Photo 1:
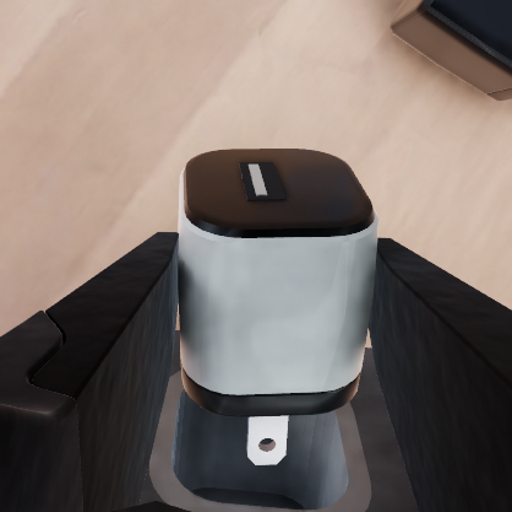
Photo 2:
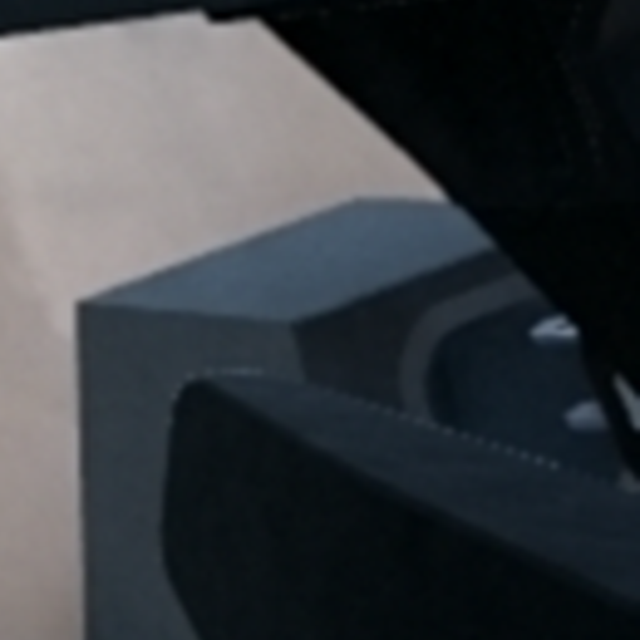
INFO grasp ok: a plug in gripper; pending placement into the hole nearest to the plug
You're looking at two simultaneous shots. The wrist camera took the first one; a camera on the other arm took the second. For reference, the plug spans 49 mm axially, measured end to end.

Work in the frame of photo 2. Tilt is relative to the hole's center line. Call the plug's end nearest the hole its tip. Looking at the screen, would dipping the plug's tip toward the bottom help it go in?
No

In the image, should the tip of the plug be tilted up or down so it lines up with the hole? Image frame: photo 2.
up

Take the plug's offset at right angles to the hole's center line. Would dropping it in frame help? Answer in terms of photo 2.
Yes

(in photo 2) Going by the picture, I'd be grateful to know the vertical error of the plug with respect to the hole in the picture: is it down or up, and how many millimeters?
Up, 7.0 mm

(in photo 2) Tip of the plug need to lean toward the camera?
No

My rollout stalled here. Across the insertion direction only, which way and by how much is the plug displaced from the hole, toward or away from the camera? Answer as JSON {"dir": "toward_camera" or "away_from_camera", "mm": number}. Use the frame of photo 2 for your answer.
{"dir": "toward_camera", "mm": 2.4}
